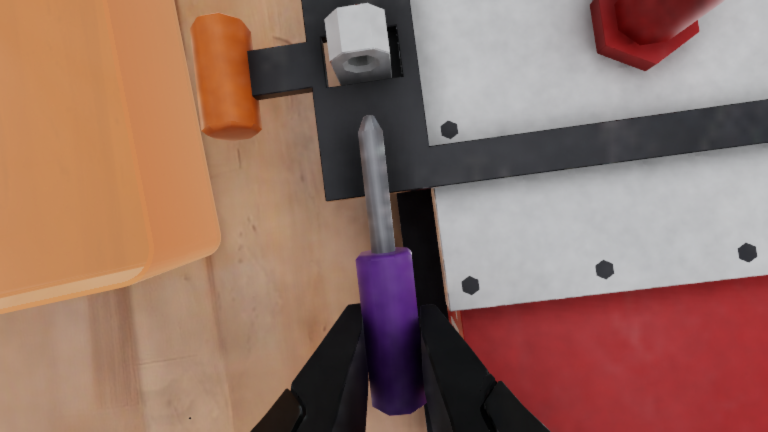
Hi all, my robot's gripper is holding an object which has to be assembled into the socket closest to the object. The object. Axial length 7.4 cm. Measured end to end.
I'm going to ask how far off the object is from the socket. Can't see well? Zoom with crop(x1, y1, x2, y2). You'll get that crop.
crop(240, 0, 500, 260)
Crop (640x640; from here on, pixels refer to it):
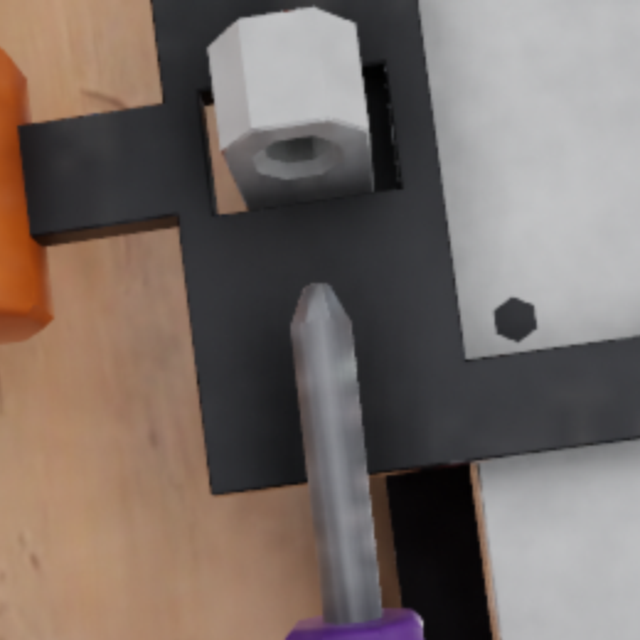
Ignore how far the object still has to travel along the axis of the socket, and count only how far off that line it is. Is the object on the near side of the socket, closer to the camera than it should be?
Yes
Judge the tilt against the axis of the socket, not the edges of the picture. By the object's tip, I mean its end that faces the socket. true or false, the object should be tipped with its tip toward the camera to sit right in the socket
false
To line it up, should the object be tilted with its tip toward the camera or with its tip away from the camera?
Tilt it 5° with its tip away from the camera.
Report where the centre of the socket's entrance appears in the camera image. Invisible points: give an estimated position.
(299, 158)
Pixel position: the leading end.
(316, 285)
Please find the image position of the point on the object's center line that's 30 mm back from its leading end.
(349, 578)
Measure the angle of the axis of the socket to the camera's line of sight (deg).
66 deg
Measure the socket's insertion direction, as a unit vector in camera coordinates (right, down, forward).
[-0.13, -0.99, 0.03]
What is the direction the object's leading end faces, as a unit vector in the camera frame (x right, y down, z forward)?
[-0.11, -0.99, -0.06]
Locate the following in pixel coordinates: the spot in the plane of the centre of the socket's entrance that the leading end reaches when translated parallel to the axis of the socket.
(295, 123)
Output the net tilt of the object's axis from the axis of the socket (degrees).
5 deg
